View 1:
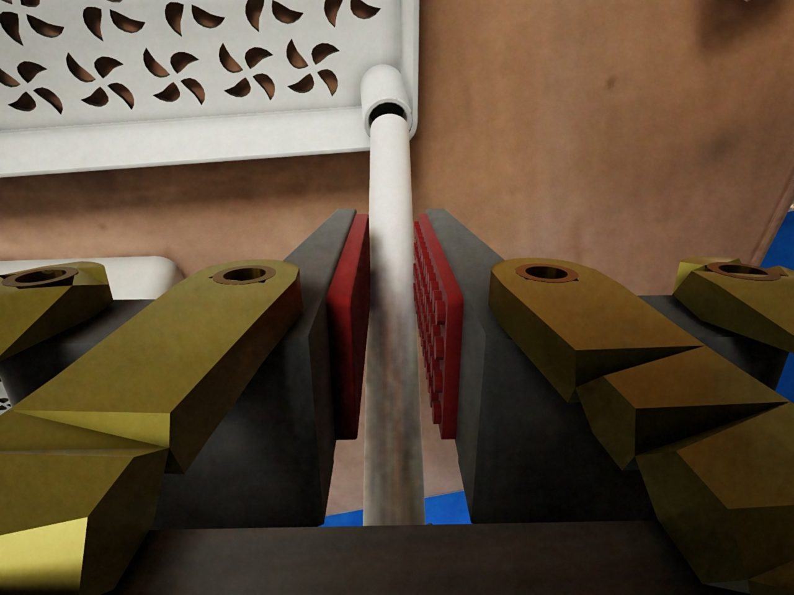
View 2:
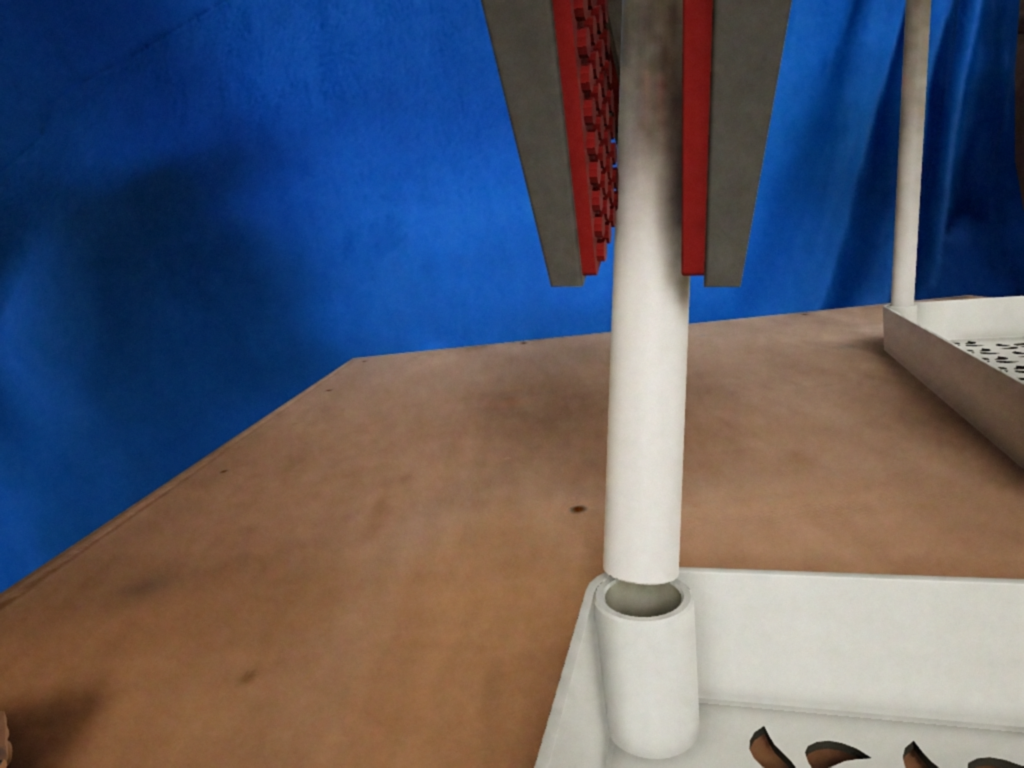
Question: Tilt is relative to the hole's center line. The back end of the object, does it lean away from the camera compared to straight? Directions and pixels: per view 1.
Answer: Yes

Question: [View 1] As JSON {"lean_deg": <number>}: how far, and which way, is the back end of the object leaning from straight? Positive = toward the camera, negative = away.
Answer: {"lean_deg": -11}

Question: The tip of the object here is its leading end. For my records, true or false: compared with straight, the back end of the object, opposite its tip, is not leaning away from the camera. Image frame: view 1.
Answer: False

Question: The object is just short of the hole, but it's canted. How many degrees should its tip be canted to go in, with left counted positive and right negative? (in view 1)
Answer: +6°

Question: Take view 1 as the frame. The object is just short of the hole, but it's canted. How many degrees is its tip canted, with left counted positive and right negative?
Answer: -6°
